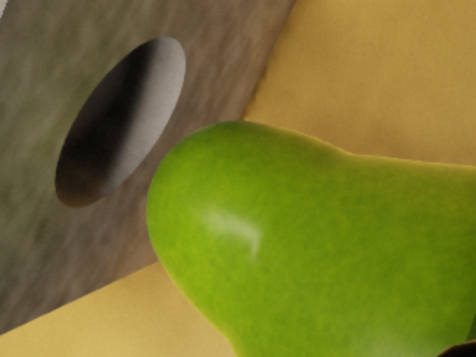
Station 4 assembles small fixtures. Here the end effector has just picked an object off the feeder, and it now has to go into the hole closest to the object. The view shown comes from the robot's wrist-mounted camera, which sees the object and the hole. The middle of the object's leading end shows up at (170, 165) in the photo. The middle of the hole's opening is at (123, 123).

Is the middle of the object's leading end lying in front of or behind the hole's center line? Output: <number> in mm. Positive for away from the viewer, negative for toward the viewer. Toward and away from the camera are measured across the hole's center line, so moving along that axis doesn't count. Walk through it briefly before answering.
Leading end at (170, 165), hole at (123, 123)
Gap along the axis ≈ 12.5 mm
Pushed straight in, it lands at (115, 128)
Its miss has a component of 4.2 px toward the viewer
Scale that way ≈ 2.29 px/mm
Offset = 4.2 / 2.29 = 1.8 mm
Answer: -1.8
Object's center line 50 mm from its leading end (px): (410, 327)
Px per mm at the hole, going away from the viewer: 2.3
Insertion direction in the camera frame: [-0.82, -0.50, 0.29]
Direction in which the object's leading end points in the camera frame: [-0.81, -0.51, 0.30]
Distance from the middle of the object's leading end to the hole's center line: 2.4 mm
